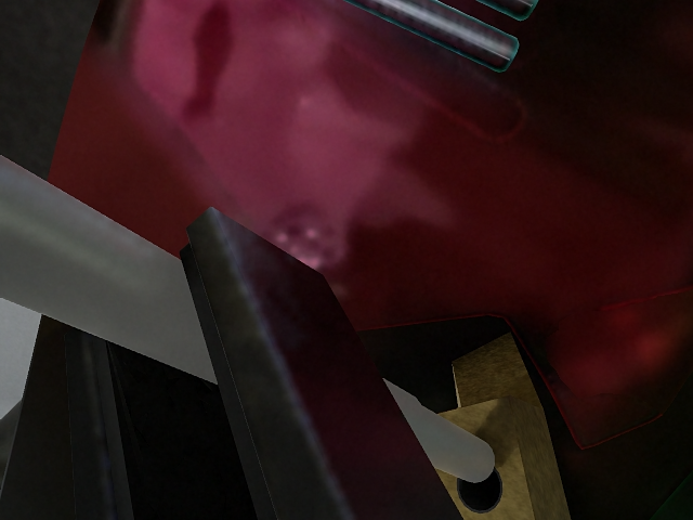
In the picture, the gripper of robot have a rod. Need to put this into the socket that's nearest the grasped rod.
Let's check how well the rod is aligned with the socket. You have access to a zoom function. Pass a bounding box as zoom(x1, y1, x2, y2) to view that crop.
zoom(400, 360, 560, 520)
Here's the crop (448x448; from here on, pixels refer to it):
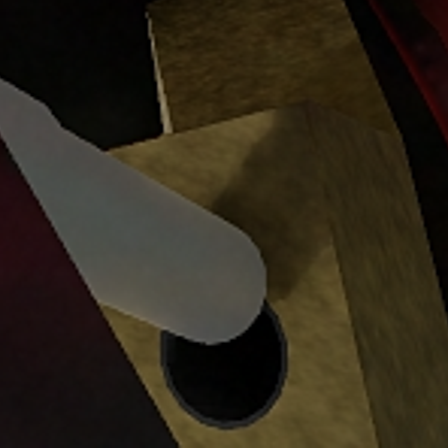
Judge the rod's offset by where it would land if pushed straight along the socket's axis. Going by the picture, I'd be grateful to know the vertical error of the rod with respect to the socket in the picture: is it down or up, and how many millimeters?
Up, 5 mm
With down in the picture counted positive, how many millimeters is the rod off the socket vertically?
-5 mm
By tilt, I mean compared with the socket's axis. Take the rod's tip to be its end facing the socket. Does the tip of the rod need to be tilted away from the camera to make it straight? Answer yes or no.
no
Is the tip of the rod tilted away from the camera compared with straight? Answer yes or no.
yes
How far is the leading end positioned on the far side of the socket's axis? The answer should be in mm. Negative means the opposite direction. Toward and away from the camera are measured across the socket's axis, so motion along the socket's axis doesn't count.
1
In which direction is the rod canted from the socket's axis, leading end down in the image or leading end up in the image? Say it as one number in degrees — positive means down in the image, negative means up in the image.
6
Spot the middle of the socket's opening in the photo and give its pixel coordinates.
[221, 352]
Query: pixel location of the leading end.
[213, 282]
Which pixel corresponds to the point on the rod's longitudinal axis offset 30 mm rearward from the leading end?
[43, 199]
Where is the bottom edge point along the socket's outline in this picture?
[215, 421]
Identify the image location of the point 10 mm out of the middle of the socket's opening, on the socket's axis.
[162, 343]
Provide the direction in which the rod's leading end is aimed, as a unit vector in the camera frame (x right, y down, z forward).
[0.56, 0.45, 0.69]
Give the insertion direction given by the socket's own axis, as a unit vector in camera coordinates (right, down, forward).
[0.63, 0.36, 0.69]
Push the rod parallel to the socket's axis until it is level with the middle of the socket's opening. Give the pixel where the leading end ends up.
[220, 284]
